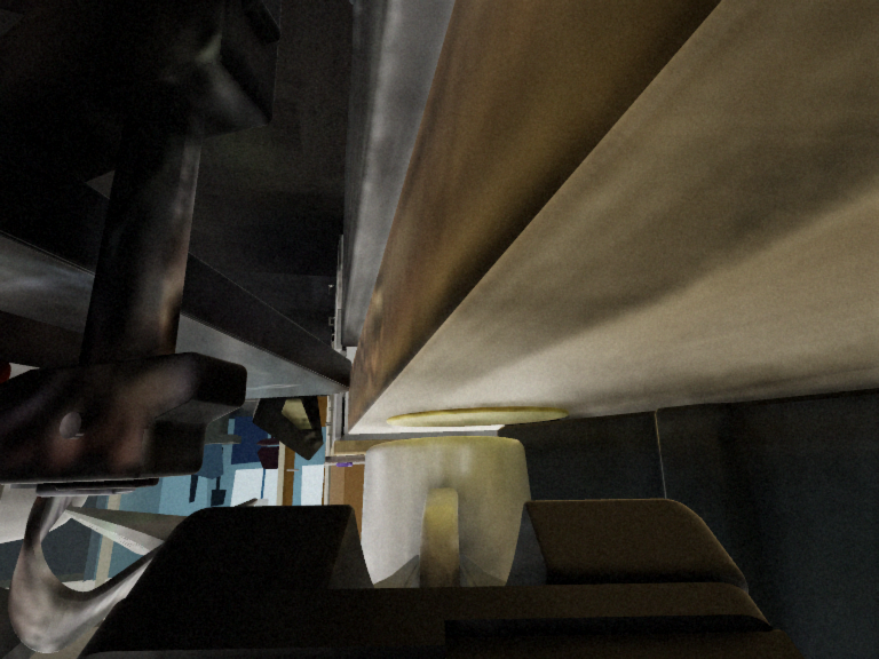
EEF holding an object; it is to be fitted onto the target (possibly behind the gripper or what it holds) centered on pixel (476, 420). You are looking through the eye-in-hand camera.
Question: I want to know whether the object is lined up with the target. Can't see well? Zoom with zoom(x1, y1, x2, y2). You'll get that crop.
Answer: zoom(300, 249, 710, 659)
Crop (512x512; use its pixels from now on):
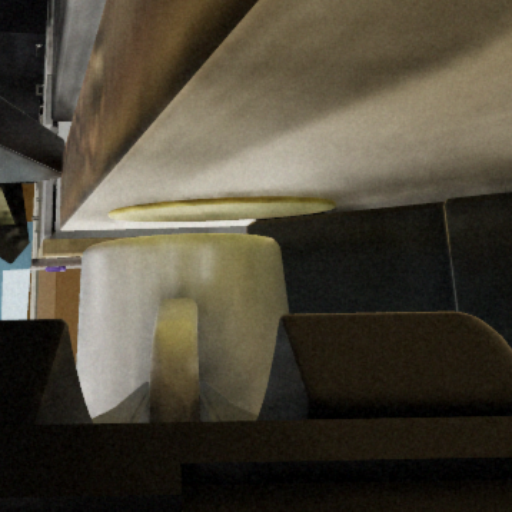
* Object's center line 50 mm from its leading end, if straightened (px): (186,391)
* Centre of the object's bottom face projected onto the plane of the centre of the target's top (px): (179,222)
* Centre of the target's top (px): (220,214)
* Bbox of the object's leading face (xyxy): [85, 232, 276, 253]
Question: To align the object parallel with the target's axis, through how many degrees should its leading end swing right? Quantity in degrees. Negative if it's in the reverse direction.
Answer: 0
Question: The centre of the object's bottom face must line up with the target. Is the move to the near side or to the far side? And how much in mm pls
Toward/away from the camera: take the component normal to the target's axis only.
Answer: Unclear from this view: probably between 41 mm to the near side and 18 mm to the near side. A closer look or another angle would help.
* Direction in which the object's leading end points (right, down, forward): [-0.04, -0.93, 0.36]
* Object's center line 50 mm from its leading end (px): (187,393)
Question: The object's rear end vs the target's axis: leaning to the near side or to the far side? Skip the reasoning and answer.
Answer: Near side
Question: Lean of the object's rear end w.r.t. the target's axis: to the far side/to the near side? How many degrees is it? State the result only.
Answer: Near side, 4°
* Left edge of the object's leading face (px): (86,248)
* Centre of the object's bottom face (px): (180,244)
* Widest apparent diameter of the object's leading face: 191 px
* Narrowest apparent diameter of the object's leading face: 20 px
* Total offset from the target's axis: 34 mm
